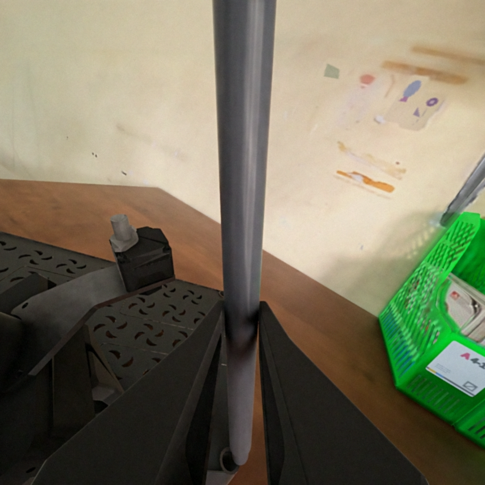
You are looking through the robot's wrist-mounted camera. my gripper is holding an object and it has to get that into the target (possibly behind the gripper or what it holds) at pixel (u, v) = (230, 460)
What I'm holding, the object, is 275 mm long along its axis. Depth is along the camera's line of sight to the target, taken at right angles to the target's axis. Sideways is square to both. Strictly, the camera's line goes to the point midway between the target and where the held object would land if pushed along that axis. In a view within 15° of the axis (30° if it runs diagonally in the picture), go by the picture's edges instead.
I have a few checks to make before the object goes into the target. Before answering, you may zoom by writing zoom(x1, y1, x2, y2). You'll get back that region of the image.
zoom(220, 385, 320, 485)
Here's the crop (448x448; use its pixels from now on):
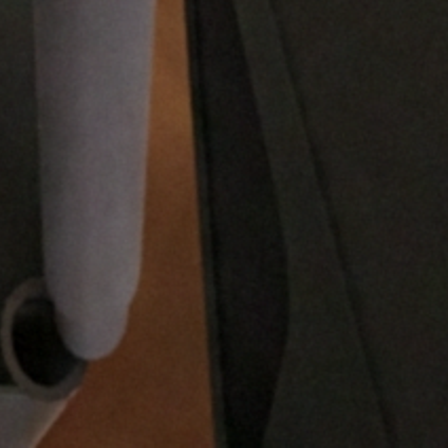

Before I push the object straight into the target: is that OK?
No. Tilt the object's rear end 13 degrees right and 18 degrees away from the camera, pivoting on its leading end. Move the object 3.4 mm left and 5.9 mm towards the camera. Then guide it straight in.

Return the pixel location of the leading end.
(91, 310)

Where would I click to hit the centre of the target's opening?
(45, 336)

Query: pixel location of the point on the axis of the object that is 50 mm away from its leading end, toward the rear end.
(92, 163)

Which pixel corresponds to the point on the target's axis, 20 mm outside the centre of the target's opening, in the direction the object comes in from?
(89, 275)

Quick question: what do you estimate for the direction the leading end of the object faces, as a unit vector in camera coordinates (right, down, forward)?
[-0.01, 0.89, 0.47]

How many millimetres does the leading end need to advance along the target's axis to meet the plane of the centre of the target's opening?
5.3 mm

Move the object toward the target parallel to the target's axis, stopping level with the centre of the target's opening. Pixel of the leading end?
(80, 326)
